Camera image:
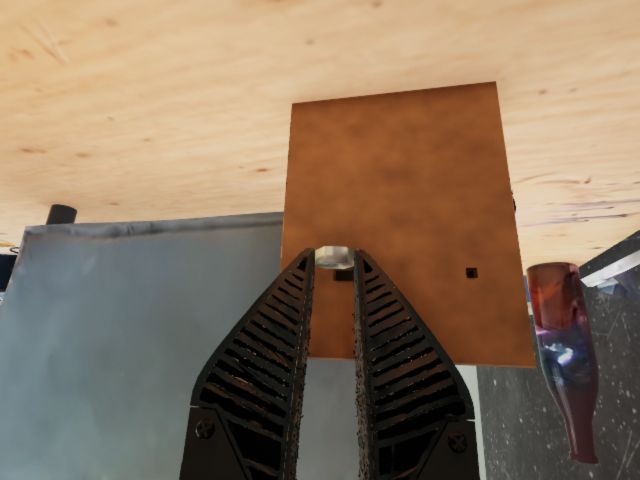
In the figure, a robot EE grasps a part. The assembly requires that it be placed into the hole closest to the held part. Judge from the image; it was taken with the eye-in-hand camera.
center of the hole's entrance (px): (349, 273)
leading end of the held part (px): (334, 261)
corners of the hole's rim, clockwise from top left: (333, 267), (365, 266), (365, 280), (333, 280)
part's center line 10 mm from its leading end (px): (334, 254)
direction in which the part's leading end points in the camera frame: [0.02, 0.28, 0.96]

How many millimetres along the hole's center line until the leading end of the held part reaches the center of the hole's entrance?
Can't tell exactly from nearly end-on: probably 21 to 38 mm. A side view would settle it.
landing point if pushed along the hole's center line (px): (347, 281)
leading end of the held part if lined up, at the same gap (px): (336, 252)

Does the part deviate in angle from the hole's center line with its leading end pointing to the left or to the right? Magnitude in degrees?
11° left

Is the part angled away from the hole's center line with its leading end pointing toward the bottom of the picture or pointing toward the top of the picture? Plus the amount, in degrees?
2° up

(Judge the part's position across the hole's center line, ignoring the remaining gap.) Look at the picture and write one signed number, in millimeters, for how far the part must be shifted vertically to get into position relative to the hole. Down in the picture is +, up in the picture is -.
-3.5 mm

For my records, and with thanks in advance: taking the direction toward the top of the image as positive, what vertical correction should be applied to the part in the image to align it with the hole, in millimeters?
+3.5 mm

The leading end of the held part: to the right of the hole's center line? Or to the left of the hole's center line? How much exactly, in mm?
0.9 mm left

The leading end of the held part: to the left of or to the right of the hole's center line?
left
